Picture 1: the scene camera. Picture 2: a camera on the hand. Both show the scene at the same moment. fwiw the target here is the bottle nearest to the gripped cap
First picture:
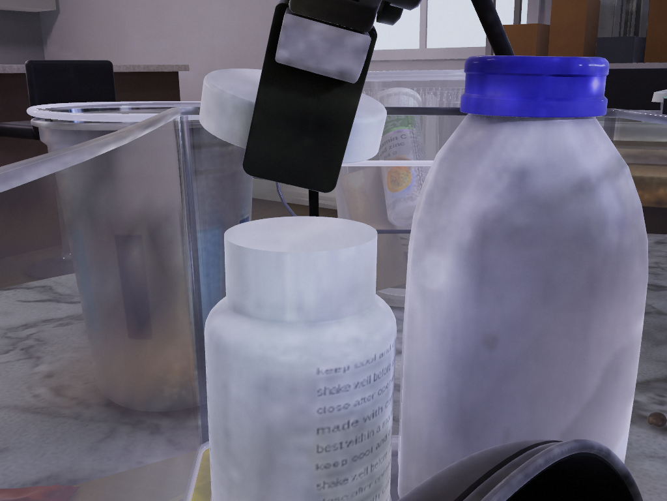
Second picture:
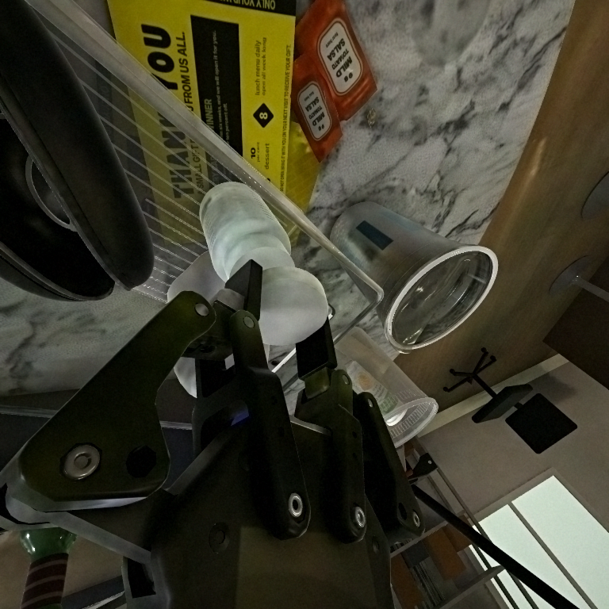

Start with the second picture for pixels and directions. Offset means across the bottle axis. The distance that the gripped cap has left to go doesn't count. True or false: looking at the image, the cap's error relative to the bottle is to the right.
True
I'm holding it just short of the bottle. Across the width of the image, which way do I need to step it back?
To the left.
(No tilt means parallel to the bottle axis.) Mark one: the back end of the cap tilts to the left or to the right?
left
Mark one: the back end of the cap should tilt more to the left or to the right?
right
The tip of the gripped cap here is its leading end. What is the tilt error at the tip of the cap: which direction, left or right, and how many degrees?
Right, 14.4°
